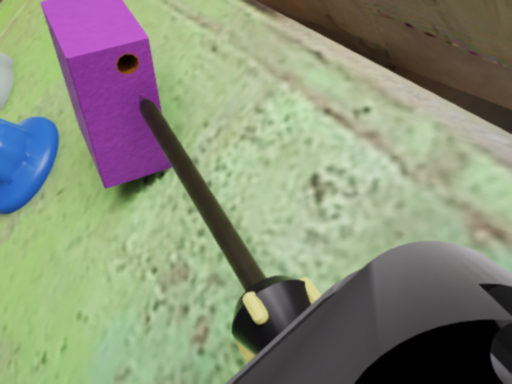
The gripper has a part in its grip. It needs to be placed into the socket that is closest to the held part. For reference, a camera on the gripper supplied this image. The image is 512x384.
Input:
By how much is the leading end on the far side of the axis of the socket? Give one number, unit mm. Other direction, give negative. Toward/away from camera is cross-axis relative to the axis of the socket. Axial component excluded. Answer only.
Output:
8
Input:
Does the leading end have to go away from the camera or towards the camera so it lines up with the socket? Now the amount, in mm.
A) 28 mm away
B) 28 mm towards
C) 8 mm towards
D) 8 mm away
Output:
C
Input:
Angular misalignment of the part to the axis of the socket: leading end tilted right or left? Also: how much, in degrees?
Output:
1° left
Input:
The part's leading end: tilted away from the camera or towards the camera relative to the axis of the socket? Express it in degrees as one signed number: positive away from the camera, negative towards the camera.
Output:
1
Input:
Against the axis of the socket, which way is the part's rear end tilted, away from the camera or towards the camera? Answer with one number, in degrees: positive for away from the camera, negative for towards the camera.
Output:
-1
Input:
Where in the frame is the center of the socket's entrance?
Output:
[127, 64]
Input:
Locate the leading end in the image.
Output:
[139, 94]
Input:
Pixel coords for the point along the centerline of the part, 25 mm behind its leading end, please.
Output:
[162, 133]
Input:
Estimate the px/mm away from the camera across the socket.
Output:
2.6
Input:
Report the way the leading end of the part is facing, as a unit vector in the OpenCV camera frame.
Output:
[-0.44, -0.60, 0.67]
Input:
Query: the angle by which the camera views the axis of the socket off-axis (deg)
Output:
32
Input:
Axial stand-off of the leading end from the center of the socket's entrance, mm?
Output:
7 mm
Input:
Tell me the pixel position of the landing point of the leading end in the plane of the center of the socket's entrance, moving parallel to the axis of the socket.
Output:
[133, 84]
